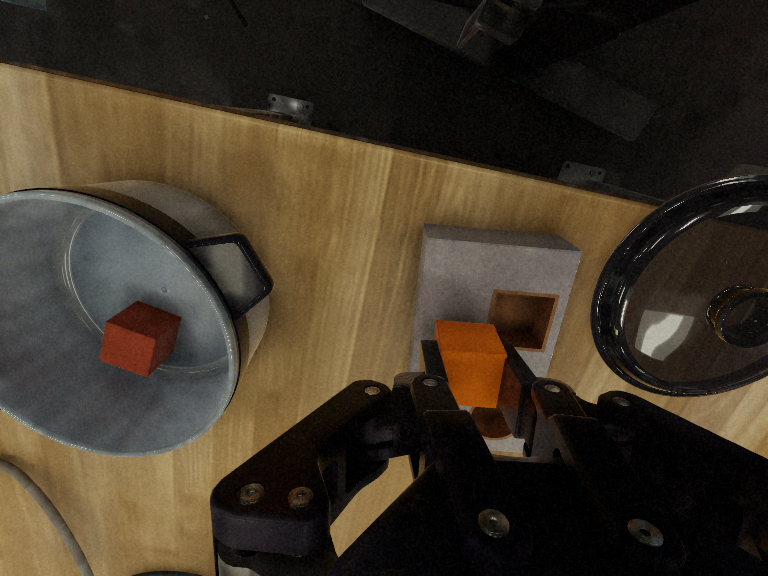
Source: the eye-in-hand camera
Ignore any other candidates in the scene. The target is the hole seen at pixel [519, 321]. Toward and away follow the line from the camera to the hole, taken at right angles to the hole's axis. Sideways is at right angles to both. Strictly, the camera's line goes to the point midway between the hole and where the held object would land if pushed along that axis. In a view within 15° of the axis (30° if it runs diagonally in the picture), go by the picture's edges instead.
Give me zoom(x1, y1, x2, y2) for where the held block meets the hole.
zoom(320, 220, 590, 490)
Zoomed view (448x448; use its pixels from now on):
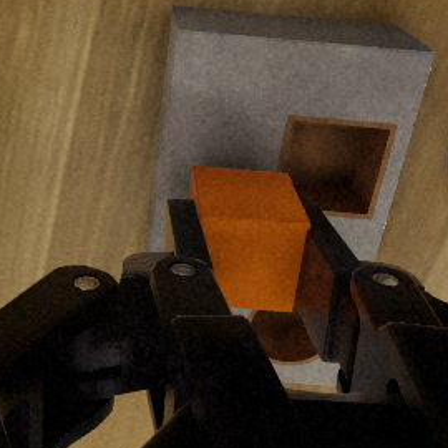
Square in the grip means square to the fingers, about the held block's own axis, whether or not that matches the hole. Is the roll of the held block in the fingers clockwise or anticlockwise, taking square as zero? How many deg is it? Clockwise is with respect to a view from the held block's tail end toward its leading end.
Clockwise, 1.6 deg
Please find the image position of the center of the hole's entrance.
(331, 169)
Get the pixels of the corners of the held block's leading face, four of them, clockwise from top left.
(192, 164), (288, 172), (272, 253), (182, 246)
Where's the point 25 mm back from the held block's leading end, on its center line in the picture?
(247, 263)
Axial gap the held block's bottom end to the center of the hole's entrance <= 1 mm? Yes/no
No
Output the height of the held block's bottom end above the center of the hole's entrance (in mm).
9.7 mm
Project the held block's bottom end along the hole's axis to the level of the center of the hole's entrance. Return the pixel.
(229, 192)
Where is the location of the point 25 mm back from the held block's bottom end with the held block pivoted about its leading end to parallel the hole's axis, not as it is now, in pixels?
(247, 264)
